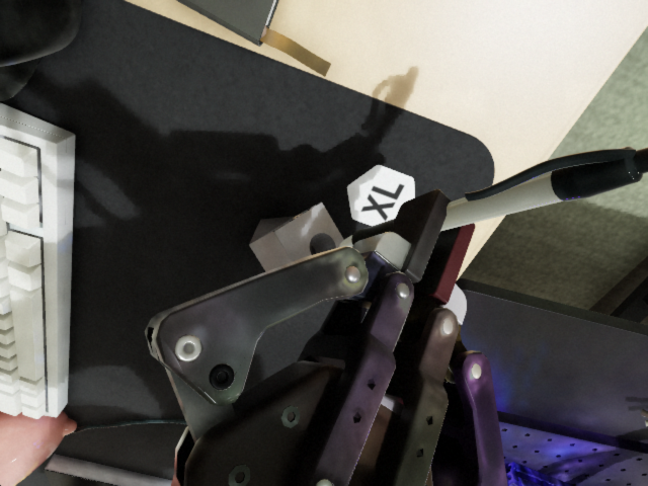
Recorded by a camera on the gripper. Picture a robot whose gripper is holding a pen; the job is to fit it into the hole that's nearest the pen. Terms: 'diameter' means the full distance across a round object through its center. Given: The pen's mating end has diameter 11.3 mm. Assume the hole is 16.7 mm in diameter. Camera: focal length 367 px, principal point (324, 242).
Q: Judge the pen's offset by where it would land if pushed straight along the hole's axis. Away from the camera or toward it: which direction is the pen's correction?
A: Toward the camera.
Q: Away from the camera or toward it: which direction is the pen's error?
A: Away from the camera.
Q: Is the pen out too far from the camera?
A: Yes
